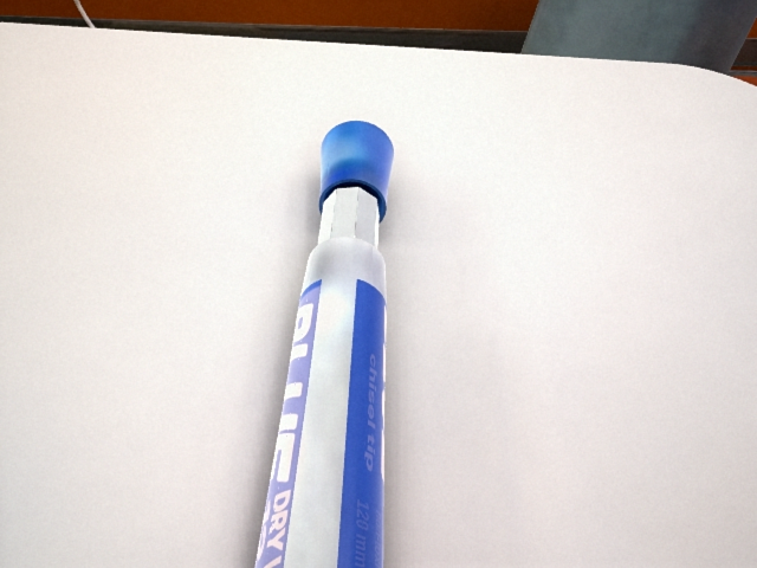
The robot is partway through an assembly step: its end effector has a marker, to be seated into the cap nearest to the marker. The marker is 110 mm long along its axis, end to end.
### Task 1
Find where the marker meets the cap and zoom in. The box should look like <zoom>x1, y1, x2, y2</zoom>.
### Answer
<zoom>250, 110, 510, 370</zoom>
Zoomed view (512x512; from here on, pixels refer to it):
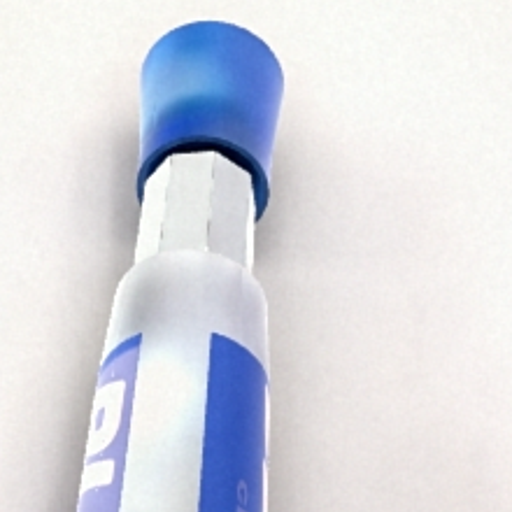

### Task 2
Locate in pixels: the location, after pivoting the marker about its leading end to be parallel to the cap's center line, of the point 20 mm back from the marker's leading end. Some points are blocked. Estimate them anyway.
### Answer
[190, 311]

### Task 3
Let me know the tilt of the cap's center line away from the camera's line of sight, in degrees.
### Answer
37

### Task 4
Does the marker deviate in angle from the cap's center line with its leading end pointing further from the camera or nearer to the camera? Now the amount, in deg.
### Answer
1° nearer

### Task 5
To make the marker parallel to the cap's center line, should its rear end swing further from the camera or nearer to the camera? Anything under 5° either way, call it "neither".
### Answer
neither

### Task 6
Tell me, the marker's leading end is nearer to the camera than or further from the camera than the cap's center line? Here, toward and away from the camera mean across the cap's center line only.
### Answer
Nearer

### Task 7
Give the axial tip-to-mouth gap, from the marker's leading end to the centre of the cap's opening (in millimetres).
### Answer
2.9

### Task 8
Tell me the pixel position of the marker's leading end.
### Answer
[200, 195]

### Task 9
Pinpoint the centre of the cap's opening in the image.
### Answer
[202, 191]

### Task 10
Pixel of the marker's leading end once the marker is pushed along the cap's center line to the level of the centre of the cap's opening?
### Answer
[202, 180]

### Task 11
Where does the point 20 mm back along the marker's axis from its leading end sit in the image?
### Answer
[189, 314]

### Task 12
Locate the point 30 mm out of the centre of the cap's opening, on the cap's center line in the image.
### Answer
[186, 370]

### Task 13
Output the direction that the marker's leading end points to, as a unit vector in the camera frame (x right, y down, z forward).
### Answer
[0.03, -0.70, 0.71]
